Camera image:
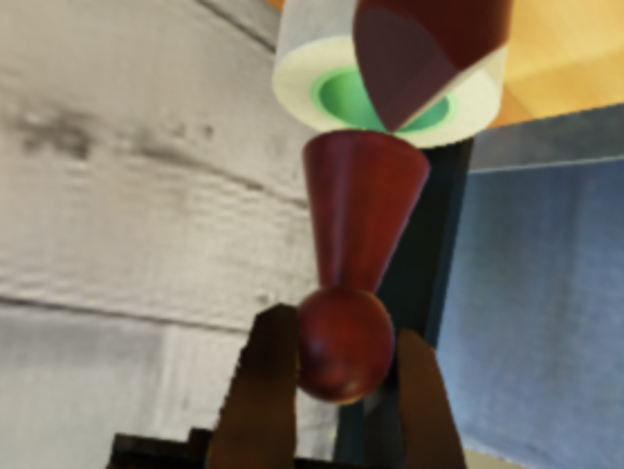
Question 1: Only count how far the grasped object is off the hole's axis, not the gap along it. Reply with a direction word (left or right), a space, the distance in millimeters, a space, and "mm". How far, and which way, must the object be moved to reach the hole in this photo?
right 3 mm

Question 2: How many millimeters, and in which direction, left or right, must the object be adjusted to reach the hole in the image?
3 mm, right

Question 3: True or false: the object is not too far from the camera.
True

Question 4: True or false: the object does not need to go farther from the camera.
False

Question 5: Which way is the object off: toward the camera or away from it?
Toward the camera, 5 mm.

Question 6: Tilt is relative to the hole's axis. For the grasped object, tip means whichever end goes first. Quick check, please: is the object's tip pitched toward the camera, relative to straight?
No
